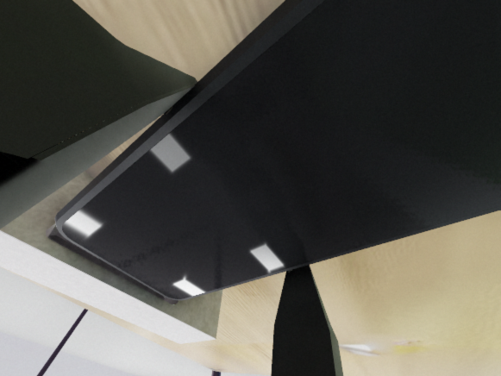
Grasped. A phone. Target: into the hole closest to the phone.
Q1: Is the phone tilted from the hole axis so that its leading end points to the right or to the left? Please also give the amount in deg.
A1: left, 7°
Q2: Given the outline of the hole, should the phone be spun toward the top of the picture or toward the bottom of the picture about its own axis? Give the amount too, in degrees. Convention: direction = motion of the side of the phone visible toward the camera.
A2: up, 2°
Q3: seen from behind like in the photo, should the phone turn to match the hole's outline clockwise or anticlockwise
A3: clockwise
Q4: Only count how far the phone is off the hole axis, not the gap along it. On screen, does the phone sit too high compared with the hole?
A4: No
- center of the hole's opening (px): (125, 267)
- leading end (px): (126, 265)
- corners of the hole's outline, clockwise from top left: (40, 234), (62, 217), (181, 289), (176, 306)
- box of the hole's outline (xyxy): [40, 217, 181, 306]
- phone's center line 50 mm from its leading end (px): (191, 234)
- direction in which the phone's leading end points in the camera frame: [-0.82, 0.42, 0.40]
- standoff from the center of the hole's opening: 5.4 mm
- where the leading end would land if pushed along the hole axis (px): (122, 268)
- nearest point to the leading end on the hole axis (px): (130, 264)
